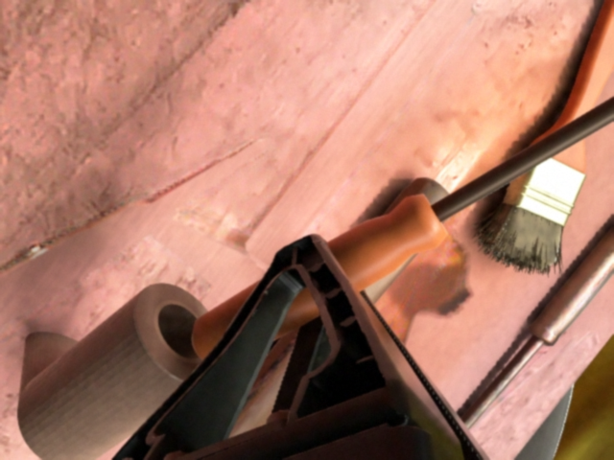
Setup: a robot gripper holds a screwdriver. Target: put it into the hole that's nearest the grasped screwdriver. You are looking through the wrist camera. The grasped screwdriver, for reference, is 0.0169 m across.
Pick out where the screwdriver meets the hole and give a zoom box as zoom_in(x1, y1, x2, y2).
zoom_in(120, 120, 460, 460)
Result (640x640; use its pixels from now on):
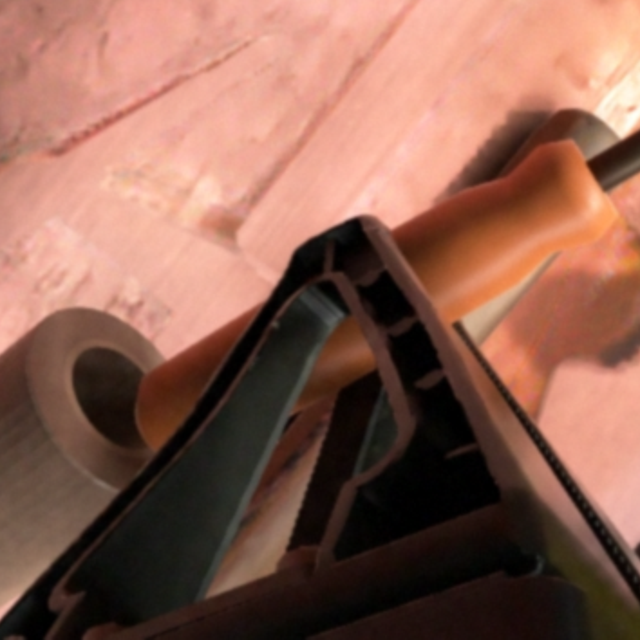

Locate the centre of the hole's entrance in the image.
[118, 397]

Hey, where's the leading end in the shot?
[154, 428]

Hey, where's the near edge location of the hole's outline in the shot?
[86, 418]

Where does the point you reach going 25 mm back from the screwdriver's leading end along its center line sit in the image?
[283, 353]

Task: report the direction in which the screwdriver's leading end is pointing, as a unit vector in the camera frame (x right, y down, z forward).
[-0.82, 0.50, 0.27]

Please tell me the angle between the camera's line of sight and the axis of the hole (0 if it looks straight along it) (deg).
53.1

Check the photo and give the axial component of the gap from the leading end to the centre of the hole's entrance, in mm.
2.5

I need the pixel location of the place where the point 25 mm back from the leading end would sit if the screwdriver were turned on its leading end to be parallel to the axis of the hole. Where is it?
[271, 344]

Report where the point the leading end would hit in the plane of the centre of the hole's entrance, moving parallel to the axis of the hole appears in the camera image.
[143, 436]

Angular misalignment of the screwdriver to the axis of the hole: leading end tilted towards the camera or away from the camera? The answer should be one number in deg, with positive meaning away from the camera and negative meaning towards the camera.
-4.2

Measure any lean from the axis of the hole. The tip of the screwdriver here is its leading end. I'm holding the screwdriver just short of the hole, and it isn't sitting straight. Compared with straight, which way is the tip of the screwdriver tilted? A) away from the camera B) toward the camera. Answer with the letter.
B

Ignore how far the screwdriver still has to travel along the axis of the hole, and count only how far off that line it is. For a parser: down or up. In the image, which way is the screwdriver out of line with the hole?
down

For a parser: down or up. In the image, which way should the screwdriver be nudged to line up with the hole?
up
